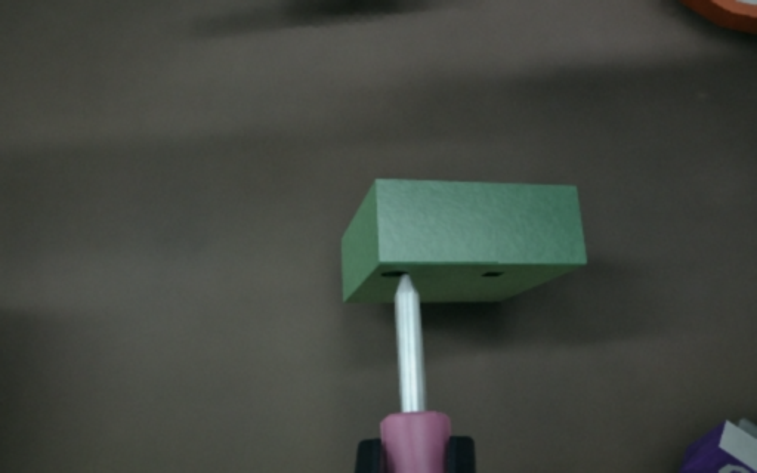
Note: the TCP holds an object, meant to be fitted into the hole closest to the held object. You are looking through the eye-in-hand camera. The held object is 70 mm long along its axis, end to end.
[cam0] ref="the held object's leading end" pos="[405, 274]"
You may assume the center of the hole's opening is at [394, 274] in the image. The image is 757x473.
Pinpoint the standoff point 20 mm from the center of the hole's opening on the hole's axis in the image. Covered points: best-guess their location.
[398, 337]
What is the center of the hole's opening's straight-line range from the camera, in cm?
19.4 cm
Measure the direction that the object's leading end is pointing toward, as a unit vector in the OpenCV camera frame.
[-0.04, -0.90, 0.42]
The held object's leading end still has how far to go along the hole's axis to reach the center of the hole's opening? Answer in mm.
1.6 mm
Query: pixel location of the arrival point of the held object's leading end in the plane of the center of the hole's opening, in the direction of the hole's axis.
[404, 269]
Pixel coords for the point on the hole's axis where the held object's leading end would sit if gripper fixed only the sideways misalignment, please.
[395, 279]
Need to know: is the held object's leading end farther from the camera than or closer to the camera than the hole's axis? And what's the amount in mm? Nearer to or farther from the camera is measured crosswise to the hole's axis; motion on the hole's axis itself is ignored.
Hard to tell from this view: somewhere between 8.0 mm closer and 2.0 mm farther. A closer look or another angle would help.
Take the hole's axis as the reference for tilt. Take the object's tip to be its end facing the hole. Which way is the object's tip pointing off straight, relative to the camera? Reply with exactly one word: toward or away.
away
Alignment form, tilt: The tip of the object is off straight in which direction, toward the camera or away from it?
The tip is off straight by 10° away from the camera.
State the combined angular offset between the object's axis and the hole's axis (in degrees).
10°
